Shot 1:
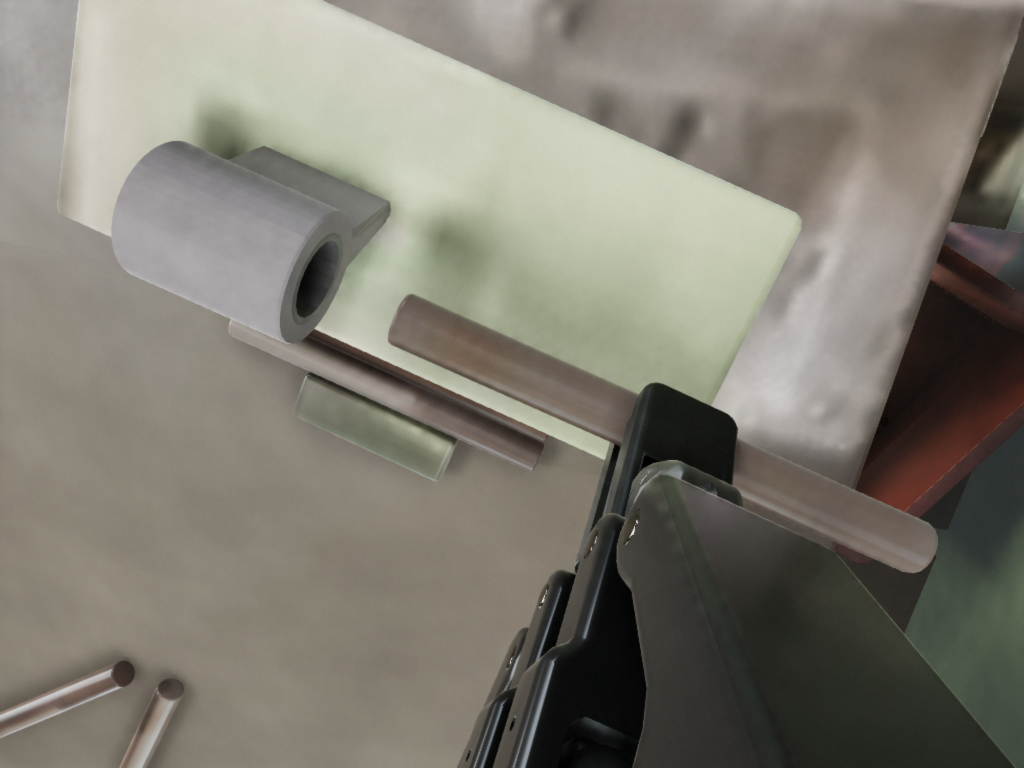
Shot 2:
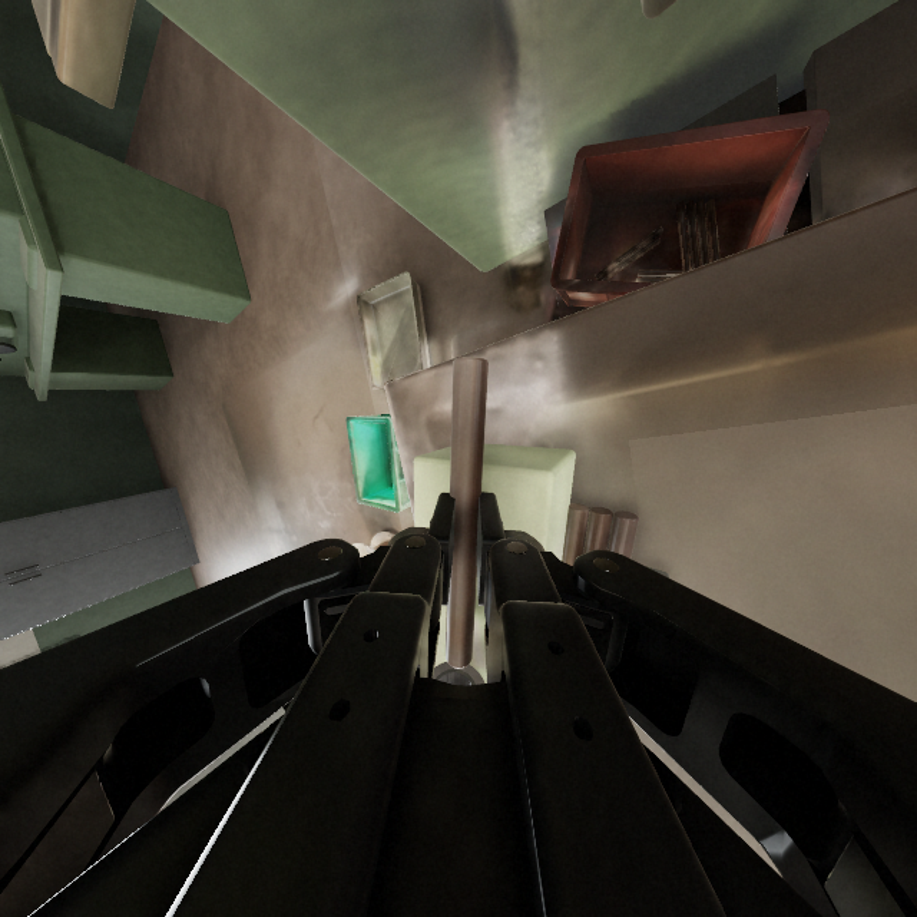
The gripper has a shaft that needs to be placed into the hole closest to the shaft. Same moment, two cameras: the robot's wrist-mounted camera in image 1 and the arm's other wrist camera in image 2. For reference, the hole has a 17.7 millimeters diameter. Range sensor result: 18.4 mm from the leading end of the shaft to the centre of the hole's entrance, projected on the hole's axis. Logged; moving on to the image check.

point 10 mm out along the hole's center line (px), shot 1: (360, 298)
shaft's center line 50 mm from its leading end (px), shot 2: (463, 555)
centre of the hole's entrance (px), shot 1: (318, 279)
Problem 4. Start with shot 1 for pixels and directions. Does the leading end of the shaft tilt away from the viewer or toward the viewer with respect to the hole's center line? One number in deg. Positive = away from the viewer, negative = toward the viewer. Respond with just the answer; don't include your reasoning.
-1
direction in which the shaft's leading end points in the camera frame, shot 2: [-0.03, 0.98, 0.22]
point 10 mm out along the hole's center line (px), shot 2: (454, 674)
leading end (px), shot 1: (398, 317)
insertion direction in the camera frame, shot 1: [-0.91, -0.41, 0.01]
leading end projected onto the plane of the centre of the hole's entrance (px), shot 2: (458, 689)
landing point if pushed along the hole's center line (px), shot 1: (320, 282)
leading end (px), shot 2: (458, 656)
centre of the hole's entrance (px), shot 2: (453, 691)
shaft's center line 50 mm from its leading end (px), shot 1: (607, 410)
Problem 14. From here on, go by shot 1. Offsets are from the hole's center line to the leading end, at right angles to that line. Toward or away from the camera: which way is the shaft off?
Away from the camera
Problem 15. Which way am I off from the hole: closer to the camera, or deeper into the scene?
Deeper into the scene.
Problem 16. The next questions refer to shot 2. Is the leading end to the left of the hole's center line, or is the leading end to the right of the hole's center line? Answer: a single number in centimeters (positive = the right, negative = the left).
+0.19
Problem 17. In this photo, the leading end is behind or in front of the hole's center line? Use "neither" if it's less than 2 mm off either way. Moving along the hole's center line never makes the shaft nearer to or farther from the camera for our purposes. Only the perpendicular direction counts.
neither
